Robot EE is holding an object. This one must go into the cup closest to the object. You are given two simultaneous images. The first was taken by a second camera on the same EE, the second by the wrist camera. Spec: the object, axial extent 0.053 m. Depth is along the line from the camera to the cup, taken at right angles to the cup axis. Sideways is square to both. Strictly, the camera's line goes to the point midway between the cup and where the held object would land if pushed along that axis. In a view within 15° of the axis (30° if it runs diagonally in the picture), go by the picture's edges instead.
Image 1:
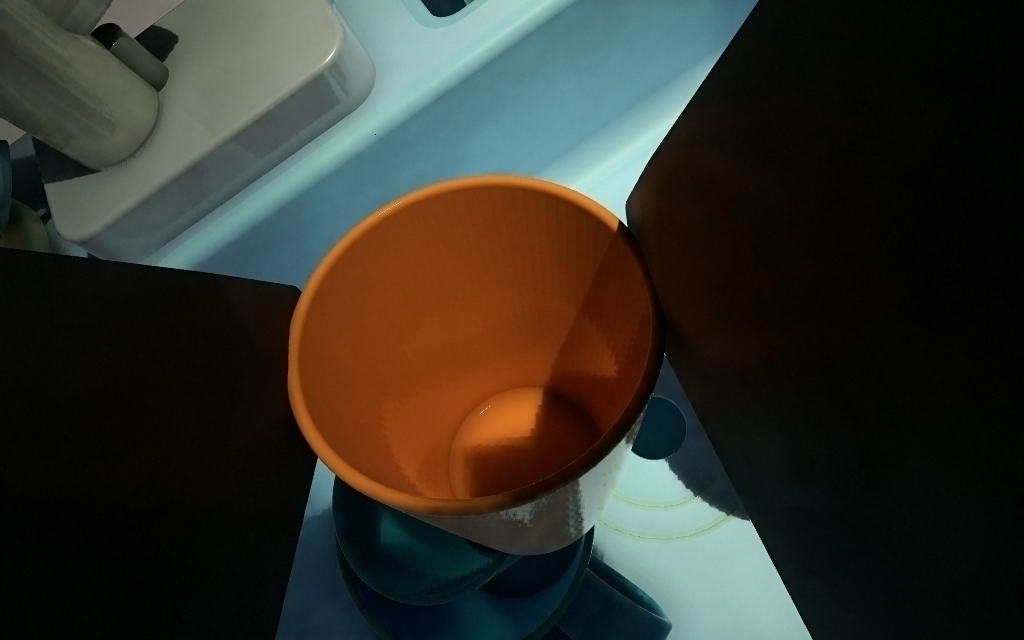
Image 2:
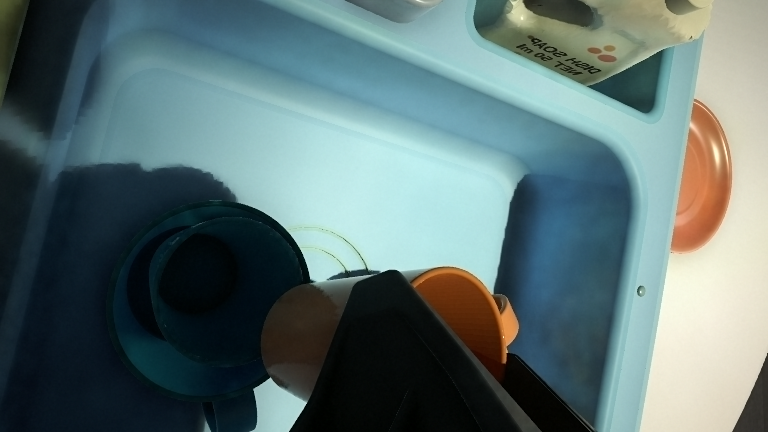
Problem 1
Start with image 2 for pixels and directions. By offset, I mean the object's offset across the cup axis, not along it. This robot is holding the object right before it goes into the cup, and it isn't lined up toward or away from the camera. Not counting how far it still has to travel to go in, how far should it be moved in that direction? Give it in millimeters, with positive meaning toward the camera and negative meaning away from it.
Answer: +23 mm

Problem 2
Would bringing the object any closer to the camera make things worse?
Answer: No

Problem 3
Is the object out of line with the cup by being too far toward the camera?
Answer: No

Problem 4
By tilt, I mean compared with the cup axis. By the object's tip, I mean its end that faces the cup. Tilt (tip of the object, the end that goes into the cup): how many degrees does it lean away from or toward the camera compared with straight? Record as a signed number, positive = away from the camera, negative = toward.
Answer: -10°

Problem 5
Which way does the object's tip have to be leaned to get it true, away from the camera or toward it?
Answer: Away

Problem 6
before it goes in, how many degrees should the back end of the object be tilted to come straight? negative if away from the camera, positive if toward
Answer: +10°

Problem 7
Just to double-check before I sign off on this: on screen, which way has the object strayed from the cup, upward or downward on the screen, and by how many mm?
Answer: Downward, 1 mm

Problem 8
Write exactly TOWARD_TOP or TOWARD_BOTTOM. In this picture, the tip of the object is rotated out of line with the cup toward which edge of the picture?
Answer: TOWARD_BOTTOM

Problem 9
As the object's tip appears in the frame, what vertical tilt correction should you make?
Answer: Tip tilted up

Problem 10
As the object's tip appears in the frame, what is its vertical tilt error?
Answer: Tip tilted down
